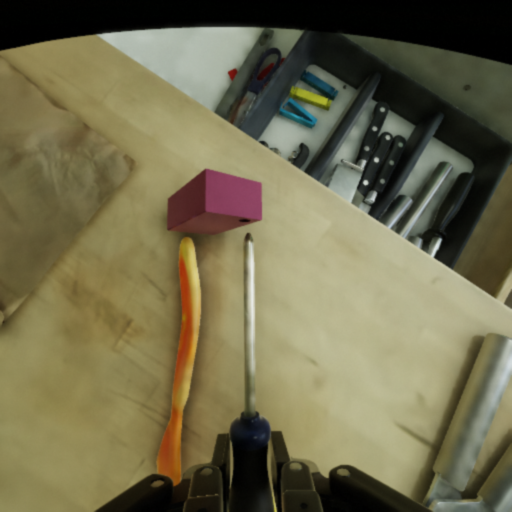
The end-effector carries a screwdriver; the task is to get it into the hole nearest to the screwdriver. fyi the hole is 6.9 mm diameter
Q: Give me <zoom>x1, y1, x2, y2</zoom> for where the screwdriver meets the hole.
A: <zoom>180, 200, 280, 300</zoom>
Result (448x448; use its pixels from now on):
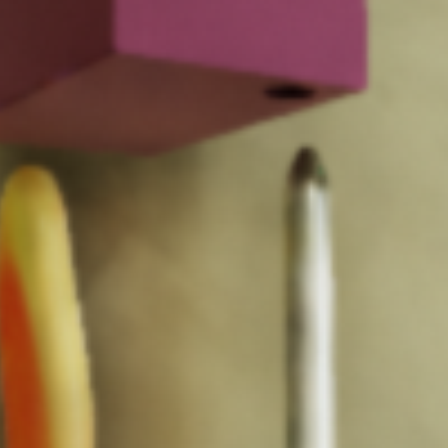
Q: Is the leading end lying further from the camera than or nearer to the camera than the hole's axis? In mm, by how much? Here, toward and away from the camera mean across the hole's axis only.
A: Can't tell exactly from this view: somewhere between 5.0 mm nearer and 6.0 mm further. I'd look again from closer, or from another side.
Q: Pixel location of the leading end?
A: (306, 147)
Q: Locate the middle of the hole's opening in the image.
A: (289, 92)
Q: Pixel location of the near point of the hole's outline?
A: (289, 86)
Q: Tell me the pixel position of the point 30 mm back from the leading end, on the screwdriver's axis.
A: (309, 386)
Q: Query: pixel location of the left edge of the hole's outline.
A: (261, 92)
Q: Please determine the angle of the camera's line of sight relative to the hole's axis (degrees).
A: 77 degrees
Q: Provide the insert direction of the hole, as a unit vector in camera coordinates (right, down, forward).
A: [-0.01, -1.00, 0.09]
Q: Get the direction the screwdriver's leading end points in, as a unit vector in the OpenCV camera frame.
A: [-0.01, -1.00, 0.09]
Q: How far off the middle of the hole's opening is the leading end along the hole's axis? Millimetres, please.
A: 6.5 mm
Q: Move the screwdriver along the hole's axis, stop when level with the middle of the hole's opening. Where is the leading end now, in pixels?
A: (306, 96)
